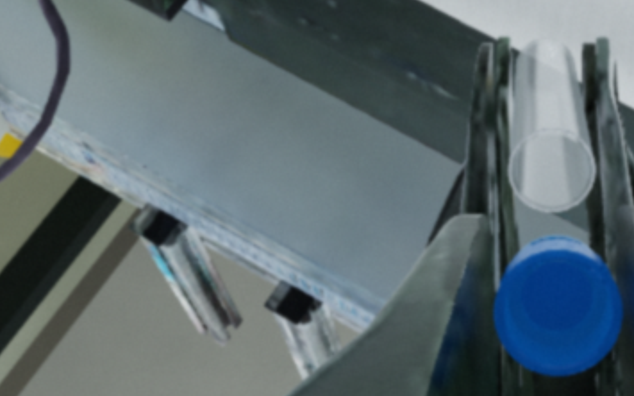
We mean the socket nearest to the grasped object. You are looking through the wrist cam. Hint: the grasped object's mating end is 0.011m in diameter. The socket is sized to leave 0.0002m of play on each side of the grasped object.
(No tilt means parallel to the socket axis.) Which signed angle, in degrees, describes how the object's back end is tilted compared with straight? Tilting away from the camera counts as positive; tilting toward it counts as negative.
-10°
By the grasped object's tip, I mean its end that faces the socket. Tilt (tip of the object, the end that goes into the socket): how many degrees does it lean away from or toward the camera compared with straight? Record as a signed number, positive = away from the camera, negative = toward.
10°
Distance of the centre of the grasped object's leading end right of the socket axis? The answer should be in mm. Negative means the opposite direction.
0
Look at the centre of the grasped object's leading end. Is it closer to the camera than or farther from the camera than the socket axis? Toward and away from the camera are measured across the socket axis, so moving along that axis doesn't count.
Farther
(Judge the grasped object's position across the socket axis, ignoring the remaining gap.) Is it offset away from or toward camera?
Away
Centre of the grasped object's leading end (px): [556, 280]
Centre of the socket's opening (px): [552, 170]
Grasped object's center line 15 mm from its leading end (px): [558, 309]
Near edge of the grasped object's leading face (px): [553, 232]
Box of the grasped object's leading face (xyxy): [507, 233, 604, 328]
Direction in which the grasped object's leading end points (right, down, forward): [-0.01, -0.09, 1.00]
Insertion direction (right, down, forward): [-0.02, -0.26, 0.97]
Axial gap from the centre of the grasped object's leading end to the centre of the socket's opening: 35 mm
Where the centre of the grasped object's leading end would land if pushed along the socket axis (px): [550, 190]
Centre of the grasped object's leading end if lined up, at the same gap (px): [557, 257]
